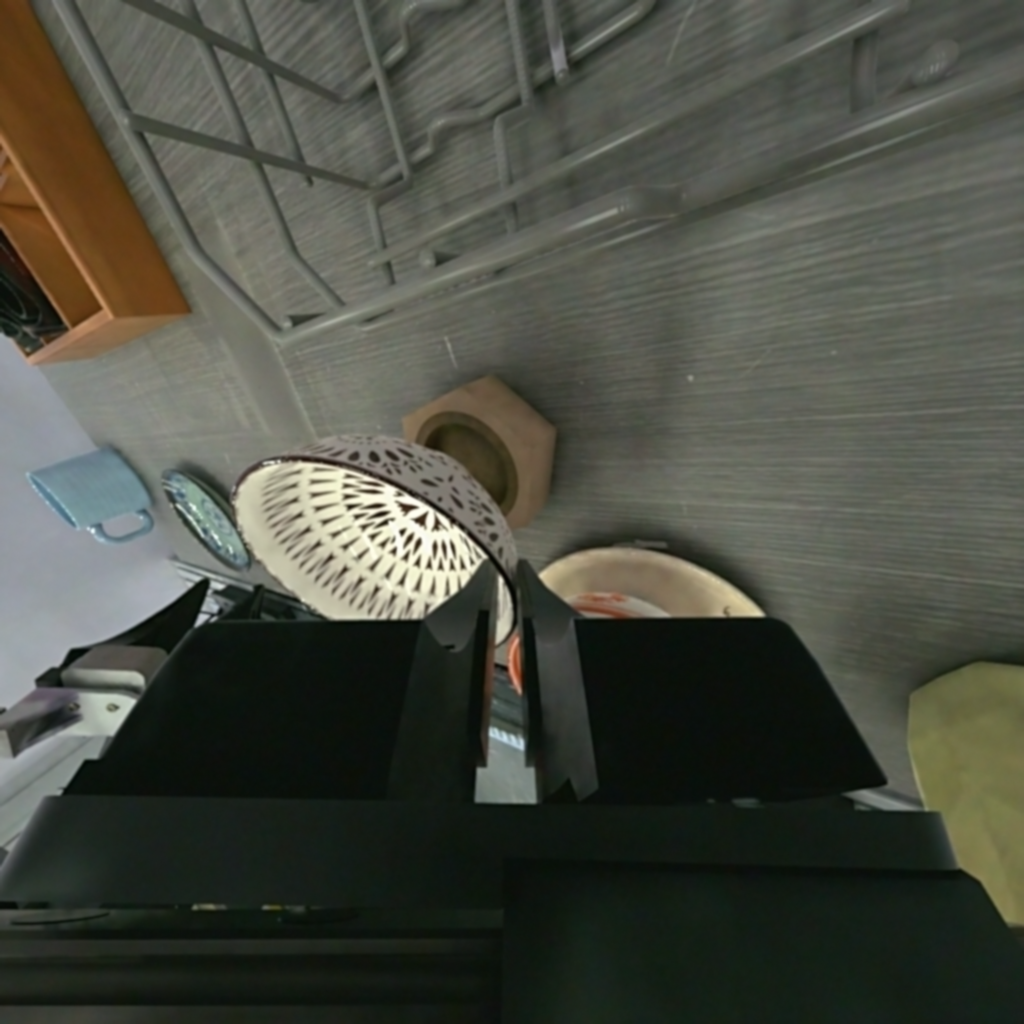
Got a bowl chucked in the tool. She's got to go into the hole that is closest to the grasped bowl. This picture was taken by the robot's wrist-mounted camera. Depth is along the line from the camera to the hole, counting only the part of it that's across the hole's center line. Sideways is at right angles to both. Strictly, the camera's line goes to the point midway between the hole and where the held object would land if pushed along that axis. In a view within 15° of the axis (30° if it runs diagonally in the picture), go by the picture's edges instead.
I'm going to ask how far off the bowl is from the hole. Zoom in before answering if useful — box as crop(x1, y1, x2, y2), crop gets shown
crop(230, 370, 560, 700)
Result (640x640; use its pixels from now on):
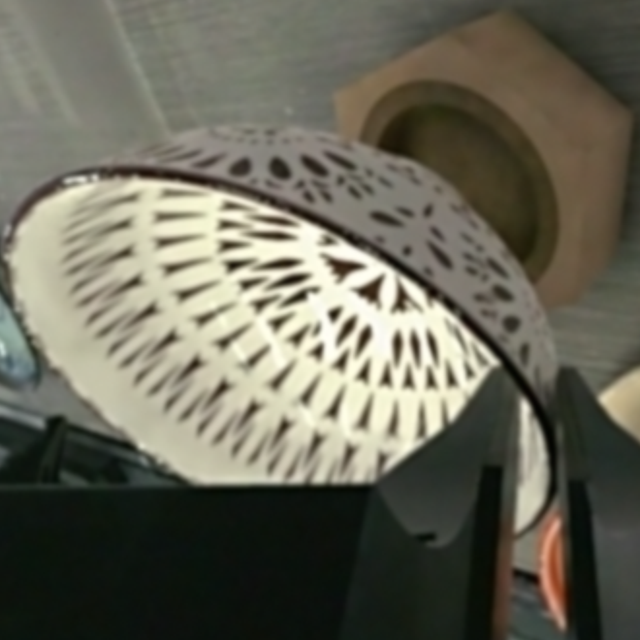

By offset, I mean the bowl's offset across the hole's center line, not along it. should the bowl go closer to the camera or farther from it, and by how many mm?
closer to the camera, 3.6 mm

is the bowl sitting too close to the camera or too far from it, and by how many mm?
too far from the camera, 3.6 mm

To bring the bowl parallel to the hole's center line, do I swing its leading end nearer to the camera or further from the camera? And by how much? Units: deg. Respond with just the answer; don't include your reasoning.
3.1 degrees nearer

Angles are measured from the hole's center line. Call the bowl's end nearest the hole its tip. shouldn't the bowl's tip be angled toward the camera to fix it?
yes

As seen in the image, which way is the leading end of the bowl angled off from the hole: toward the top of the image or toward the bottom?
top

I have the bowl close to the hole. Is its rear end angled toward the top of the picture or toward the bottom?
Bottom
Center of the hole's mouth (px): (452, 198)
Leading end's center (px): (400, 228)
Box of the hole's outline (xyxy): [374, 103, 539, 283]
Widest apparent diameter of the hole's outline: 198 px
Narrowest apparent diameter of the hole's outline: 143 px
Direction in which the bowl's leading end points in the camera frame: [0.25, -0.66, 0.71]
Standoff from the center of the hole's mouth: 19.3 mm
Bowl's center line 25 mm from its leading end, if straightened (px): (335, 274)
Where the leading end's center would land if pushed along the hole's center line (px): (441, 199)
